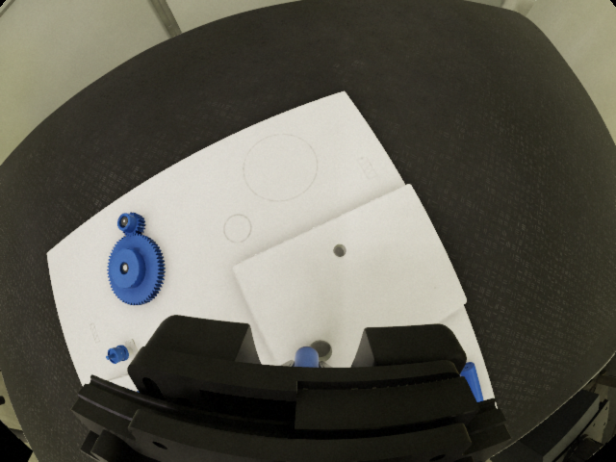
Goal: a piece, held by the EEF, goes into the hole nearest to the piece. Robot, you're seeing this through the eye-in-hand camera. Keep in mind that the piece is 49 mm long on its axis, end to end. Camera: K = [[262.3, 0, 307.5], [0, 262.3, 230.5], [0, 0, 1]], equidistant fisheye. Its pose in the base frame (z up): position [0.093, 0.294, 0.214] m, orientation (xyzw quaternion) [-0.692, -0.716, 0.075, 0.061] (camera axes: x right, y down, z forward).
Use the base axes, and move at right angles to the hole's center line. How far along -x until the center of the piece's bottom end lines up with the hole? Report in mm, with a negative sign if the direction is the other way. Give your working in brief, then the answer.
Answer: Move right ≈ 9.3 mm, along [-0.05, 1.00, 0.00]
Move farther from the camera ≈ -2.3 mm, along [1.00, 0.05, 0.00]
x: 9.3 × -0.05 + -2.3 × 1.0 = -2.8 mm
=> 2.8

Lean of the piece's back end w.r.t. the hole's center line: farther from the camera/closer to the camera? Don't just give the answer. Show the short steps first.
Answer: If it were straight, the piece would be seen about 16° from end-on
It's seen about 23° from end-on
Its back end leans 23 - 16 = 7° farther from the camera, so its leading end points closer to the camera
=> Farther

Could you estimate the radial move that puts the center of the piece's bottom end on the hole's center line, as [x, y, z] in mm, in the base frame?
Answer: [-2.8, 9.2, 0.0]

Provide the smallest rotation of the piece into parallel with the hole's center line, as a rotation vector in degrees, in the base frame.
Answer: [0, -7, 0]

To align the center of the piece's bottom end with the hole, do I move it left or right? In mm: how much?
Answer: 9.3 mm right

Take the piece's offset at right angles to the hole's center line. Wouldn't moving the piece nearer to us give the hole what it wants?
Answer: Yes

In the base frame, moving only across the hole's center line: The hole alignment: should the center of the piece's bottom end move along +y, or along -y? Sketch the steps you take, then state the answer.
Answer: Move right ≈ 9.3 mm, along [-0.05, 1.00, 0.00]
Move farther from the camera ≈ -2.3 mm, along [1.00, 0.05, 0.00]
y: 9.3 × 1.0 + -2.3 × 0.05 = 9.2 mm
=> +y

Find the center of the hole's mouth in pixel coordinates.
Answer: [320, 351]

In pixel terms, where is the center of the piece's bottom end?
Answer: [306, 356]

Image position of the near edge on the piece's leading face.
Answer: [306, 346]

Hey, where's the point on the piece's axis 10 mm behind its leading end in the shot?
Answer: [306, 362]

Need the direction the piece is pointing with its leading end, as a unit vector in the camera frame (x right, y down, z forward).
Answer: [0.01, 0.07, 1.00]

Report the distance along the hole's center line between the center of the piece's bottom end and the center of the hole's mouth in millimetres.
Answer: Hard to tell at this size: probably 0 to 11 mm. A closer look would help.

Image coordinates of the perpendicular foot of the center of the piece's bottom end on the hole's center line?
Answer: [320, 353]

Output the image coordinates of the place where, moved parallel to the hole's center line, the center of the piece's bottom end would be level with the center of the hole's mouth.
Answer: [306, 354]
